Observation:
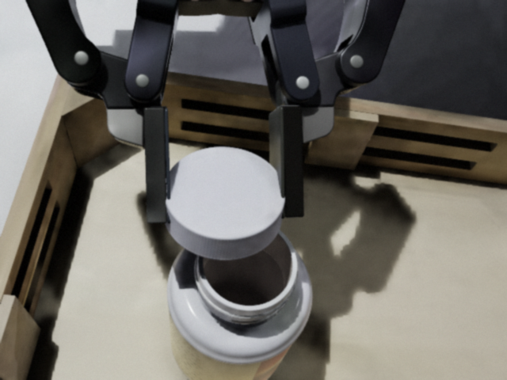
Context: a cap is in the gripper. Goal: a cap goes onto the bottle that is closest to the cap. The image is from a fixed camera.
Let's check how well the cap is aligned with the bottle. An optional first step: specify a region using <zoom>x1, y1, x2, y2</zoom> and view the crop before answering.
<zoom>90, 60, 390, 360</zoom>
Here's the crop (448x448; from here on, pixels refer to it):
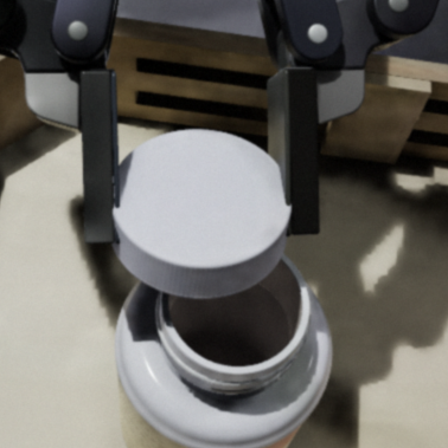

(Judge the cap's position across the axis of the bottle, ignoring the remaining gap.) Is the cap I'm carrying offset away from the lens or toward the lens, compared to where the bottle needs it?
It's offset away from the lens.

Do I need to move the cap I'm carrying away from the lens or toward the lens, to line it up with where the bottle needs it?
I need to move it toward the lens.

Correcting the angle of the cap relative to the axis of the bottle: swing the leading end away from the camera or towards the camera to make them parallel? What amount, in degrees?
away, 10°

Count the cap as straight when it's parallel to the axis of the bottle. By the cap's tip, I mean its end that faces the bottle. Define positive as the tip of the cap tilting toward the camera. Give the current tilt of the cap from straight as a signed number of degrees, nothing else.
10

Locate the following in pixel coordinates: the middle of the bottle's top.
(236, 301)

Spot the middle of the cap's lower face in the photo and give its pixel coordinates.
(199, 225)

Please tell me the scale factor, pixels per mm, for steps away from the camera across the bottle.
4.0

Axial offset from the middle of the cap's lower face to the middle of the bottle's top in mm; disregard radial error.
12 mm

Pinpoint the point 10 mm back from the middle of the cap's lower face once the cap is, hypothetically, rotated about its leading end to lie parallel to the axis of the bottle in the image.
(202, 203)

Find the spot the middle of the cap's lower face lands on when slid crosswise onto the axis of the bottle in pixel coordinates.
(241, 280)

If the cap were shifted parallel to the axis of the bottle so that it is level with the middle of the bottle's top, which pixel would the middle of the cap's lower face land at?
(195, 248)
